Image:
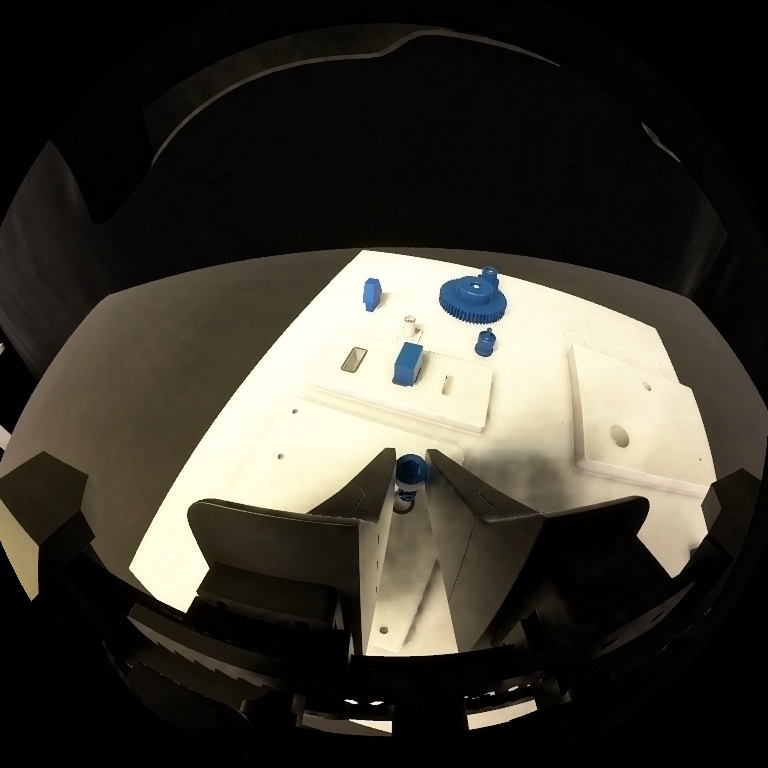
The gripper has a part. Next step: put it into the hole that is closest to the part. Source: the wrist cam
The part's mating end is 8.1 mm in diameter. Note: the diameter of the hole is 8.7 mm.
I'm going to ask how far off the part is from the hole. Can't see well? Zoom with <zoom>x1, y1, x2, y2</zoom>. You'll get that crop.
<zoom>360, 460, 460, 560</zoom>
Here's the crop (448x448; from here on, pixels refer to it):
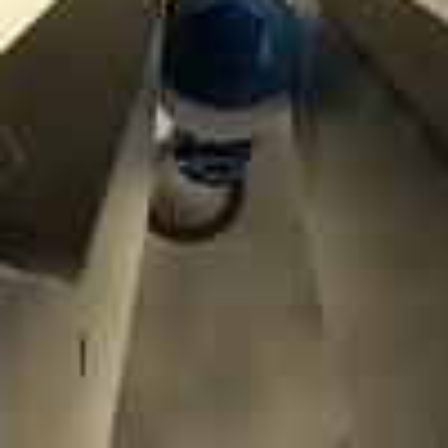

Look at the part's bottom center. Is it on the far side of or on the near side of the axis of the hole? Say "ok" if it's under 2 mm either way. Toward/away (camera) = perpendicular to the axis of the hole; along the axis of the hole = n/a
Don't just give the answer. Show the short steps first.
Bottom at (211, 148), hole at (187, 188)
Gap along the axis ≈ 10.9 mm
Pushed straight in, it lands at (206, 177)
Its miss has a component of 13.0 px to the far side
Scale that way ≈ 8.67 px/mm
Offset = 13.0 / 8.67 = 1.5 mm
=> ok

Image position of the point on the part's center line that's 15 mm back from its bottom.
(219, 96)

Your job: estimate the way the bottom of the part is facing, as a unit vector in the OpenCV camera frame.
[0.02, 0.65, 0.76]
